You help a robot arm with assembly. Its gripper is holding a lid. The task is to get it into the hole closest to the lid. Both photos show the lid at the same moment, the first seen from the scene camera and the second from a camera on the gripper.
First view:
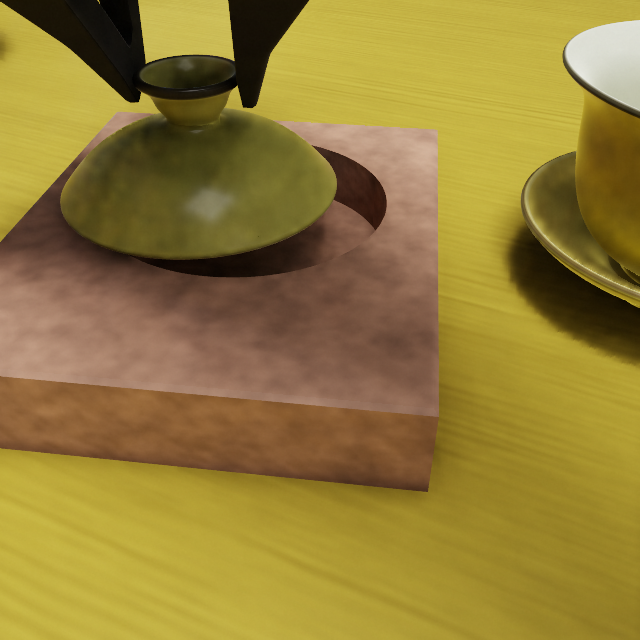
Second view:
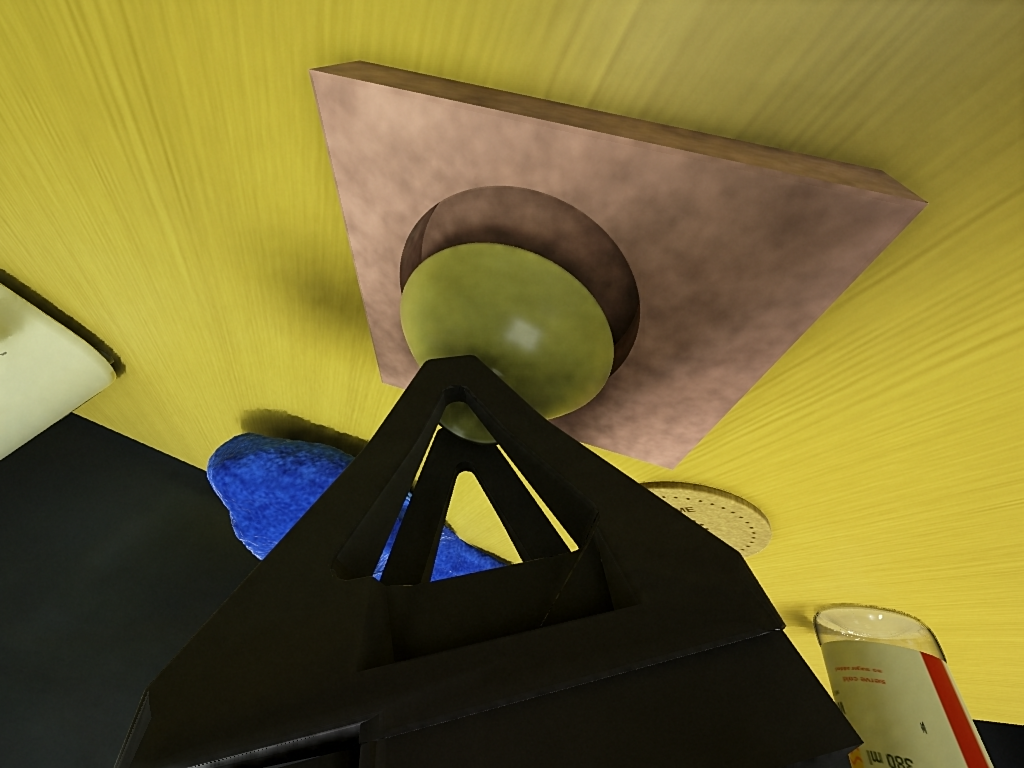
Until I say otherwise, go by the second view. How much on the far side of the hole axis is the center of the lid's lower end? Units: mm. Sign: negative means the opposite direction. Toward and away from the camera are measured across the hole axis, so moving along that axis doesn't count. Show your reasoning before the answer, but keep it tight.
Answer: The second view: leading end at [502, 346], hole at [512, 317]
The first view: leading end at [201, 188], hole at [244, 197]
Let g be the gap along the axis, d the offset away from the second view's camera, and s the offset to the right in the second view
s ≈ 1.1 mm
In the second view it looks 10.5 mm out along the axis: 0.63 g + 0.78 d - 0.01 s = 10.5
In the first view it looks -11.7 mm across the axis (right is positive): -0.9 d - 0.44 s = -11.7
Solving: g = 1.3 mm, d = 12.5 mm
Answer: 12.5

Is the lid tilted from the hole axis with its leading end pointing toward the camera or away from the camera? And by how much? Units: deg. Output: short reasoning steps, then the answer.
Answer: If it were straight, the lid would be seen about 44° from end-on
It's seen about 44° from end-on
Its rear end leans 44 - 44 = 0°
Answer: 0°
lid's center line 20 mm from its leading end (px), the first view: [193, 120]
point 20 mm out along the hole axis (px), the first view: [239, 129]
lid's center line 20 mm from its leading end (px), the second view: [484, 386]
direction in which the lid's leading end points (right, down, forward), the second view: [0.27, -0.71, 0.65]
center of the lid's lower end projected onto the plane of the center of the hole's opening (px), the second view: [503, 344]
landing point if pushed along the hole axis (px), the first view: [202, 191]

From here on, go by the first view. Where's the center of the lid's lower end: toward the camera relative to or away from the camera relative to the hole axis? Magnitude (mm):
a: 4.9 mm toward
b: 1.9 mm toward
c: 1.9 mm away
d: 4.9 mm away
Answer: d

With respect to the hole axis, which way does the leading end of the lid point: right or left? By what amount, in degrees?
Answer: 1° right

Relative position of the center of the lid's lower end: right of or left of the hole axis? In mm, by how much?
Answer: 11.6 mm left

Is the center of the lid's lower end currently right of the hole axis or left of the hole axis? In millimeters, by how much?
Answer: 11.6 mm left
